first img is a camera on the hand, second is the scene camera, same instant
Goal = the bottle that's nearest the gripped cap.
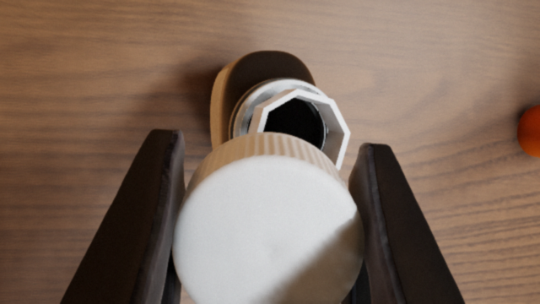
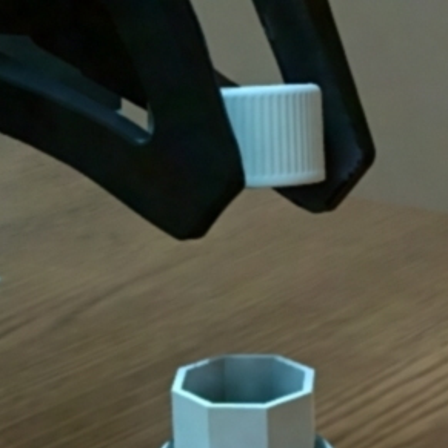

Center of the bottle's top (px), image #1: [302, 139]
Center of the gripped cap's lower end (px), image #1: [266, 212]
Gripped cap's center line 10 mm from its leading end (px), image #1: [268, 235]
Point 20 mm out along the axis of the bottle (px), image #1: [329, 148]
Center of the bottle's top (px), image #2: [243, 380]
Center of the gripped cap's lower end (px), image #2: [236, 183]
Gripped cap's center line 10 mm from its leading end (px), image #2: [234, 124]
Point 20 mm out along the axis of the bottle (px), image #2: [239, 265]
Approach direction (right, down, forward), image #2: [0.08, 0.93, 0.36]
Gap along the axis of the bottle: 2.9 cm
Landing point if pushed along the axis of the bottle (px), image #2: [240, 341]
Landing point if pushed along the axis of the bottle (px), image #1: [243, 183]
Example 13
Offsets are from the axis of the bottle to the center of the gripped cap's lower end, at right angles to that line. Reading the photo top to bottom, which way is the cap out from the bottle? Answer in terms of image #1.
Toward the bottom
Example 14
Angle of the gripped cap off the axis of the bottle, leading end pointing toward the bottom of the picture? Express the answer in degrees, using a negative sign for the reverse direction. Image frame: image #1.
-7
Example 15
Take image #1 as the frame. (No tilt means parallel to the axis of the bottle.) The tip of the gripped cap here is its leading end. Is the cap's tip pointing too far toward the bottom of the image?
No
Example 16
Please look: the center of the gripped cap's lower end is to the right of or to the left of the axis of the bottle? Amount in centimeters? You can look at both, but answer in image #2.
0.0 cm
